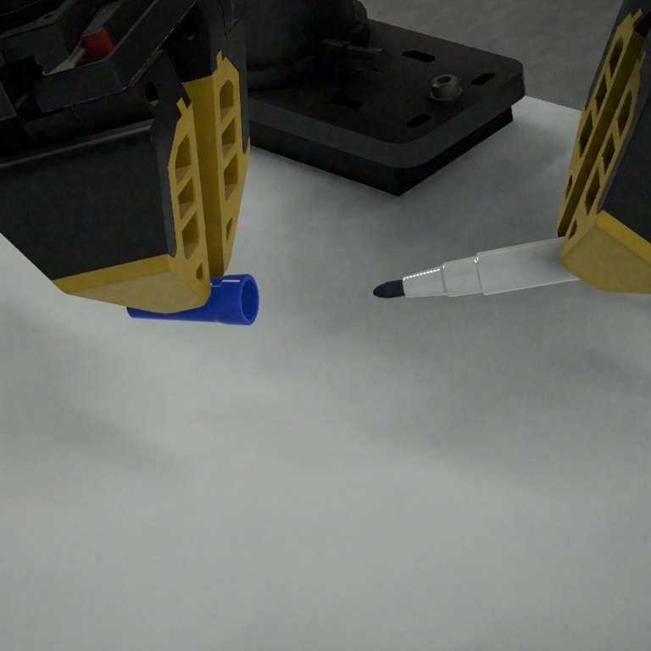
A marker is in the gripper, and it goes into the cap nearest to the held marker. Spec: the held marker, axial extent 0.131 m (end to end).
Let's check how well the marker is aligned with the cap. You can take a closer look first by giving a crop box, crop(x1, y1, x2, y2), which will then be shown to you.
crop(180, 90, 520, 430)
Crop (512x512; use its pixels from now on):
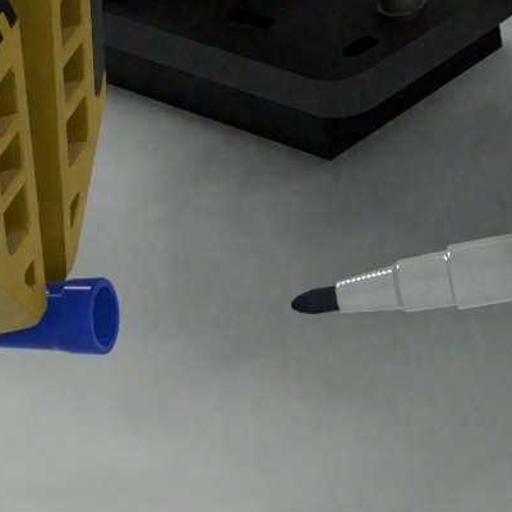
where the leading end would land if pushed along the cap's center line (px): [116, 306]
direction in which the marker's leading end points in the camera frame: [-0.97, 0.17, 0.16]

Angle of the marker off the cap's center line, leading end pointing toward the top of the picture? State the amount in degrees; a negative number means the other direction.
-9

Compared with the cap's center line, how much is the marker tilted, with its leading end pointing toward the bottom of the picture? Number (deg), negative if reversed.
9
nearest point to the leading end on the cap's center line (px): [281, 315]

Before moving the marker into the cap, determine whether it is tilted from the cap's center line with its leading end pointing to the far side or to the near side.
near side

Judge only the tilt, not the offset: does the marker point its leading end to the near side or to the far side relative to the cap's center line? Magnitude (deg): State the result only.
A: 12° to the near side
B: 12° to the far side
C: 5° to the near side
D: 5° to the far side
A

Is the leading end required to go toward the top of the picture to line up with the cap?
no

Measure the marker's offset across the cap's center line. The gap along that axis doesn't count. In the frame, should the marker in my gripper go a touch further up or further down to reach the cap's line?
down
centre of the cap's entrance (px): [105, 316]
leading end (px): [291, 305]
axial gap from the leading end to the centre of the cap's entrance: 33.6 mm

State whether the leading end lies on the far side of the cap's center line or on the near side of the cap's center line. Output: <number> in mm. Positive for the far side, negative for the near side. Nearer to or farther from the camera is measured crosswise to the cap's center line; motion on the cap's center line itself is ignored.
5.0
